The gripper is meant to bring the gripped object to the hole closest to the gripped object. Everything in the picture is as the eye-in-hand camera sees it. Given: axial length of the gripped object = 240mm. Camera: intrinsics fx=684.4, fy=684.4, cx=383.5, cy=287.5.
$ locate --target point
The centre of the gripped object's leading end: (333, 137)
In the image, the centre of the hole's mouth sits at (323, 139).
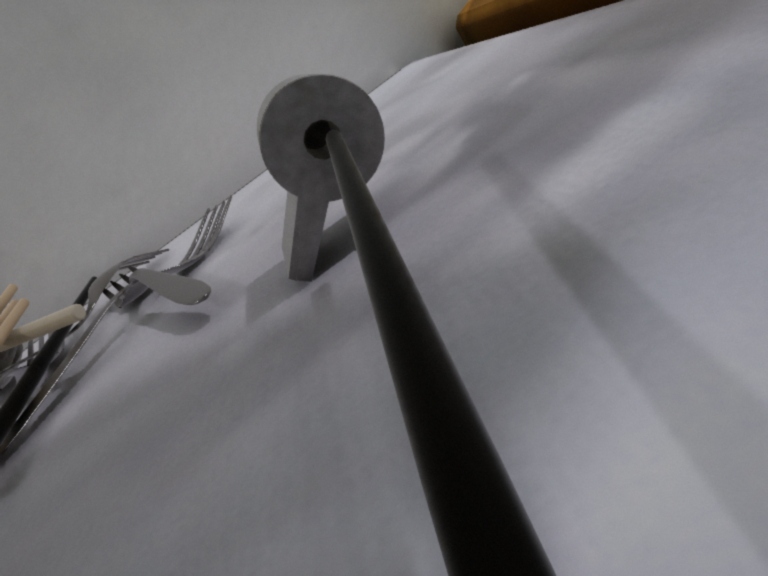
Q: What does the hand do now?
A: Tilt the gripped object's rear end 3° right and 7° up in the image, pivoting on its leading end. Then guide it straight in.
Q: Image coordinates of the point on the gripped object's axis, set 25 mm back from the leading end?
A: (342, 159)
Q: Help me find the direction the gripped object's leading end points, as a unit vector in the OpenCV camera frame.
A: [-0.14, -0.40, 0.90]
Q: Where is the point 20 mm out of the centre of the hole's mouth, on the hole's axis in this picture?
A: (331, 146)
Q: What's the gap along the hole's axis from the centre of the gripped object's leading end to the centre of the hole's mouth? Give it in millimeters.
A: Unclear from nearly end-on: roughly 3 to 24 mm. A side view would help.
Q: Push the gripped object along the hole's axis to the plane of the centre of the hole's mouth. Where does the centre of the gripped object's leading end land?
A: (329, 134)
